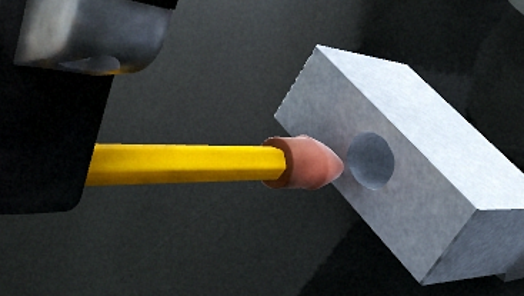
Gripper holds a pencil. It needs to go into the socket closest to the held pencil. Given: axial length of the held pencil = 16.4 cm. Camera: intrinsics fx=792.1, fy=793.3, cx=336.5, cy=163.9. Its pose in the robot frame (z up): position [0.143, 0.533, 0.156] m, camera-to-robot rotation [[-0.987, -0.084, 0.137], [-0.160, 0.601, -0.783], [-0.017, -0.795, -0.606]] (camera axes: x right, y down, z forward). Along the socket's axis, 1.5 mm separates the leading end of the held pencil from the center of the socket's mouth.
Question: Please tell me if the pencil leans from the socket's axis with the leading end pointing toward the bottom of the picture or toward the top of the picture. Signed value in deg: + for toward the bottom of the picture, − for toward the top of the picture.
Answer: -2
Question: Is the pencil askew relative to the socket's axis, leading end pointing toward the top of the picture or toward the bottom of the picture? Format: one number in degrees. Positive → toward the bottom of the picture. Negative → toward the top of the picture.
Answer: -2
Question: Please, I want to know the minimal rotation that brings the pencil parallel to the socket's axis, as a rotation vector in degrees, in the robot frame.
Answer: [2, 1, -4]
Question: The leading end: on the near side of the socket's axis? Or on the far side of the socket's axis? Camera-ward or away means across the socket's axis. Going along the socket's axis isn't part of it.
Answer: far side
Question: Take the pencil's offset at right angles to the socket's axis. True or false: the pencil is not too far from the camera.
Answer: False
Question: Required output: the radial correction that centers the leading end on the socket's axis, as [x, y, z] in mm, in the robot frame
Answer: [-8.9, 3.6, 4.5]
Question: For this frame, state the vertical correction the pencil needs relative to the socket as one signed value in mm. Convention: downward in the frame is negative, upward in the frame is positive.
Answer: +1.1 mm
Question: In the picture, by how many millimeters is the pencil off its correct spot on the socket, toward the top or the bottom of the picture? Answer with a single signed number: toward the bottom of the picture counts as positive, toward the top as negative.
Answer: +1.1 mm
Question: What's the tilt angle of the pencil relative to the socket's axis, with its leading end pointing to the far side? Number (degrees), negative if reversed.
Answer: +4
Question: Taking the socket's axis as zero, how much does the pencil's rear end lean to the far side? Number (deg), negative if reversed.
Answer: -4
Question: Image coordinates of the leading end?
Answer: [332, 162]
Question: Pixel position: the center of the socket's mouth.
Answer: [370, 160]
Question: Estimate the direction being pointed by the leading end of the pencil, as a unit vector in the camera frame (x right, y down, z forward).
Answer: [0.59, -0.01, 0.81]
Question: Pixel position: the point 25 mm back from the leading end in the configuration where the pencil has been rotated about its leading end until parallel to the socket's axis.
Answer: [260, 158]
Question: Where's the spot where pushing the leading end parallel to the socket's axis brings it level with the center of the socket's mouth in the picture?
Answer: [336, 162]
